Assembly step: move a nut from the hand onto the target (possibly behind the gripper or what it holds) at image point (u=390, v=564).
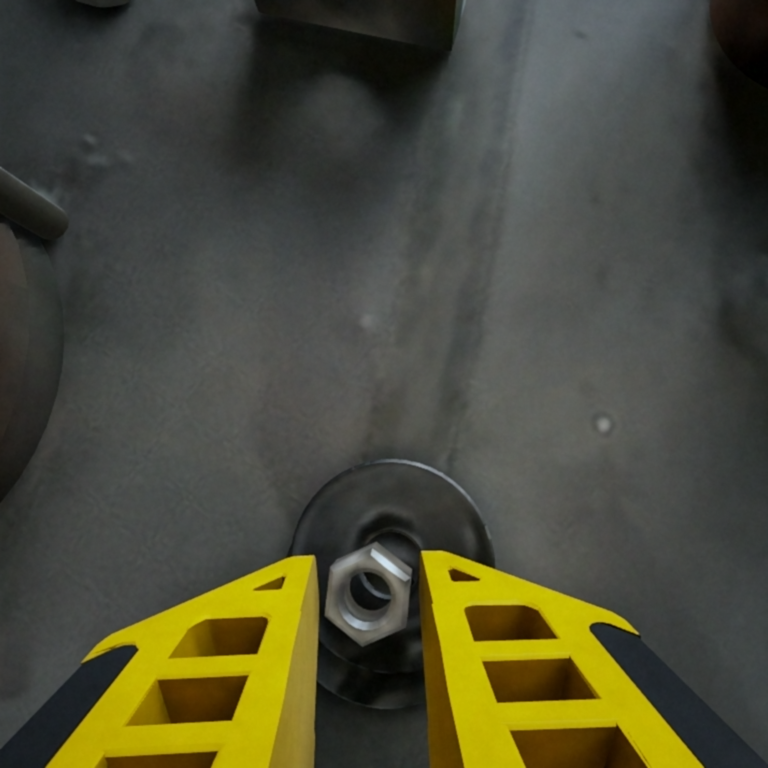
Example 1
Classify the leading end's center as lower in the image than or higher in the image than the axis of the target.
Lower
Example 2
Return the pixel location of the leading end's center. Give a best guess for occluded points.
(371, 586)
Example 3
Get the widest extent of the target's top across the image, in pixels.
216
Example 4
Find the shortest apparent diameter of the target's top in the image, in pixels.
206
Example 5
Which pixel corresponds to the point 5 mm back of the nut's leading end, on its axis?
(368, 594)
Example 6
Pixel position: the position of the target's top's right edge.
(496, 565)
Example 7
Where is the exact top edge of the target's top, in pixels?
(390, 458)
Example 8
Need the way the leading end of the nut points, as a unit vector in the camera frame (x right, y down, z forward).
[0.10, 0.13, 0.99]
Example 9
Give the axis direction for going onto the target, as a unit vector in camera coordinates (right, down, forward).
[0.07, 0.13, 0.99]
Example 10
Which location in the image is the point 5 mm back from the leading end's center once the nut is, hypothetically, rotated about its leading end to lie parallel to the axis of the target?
(369, 594)
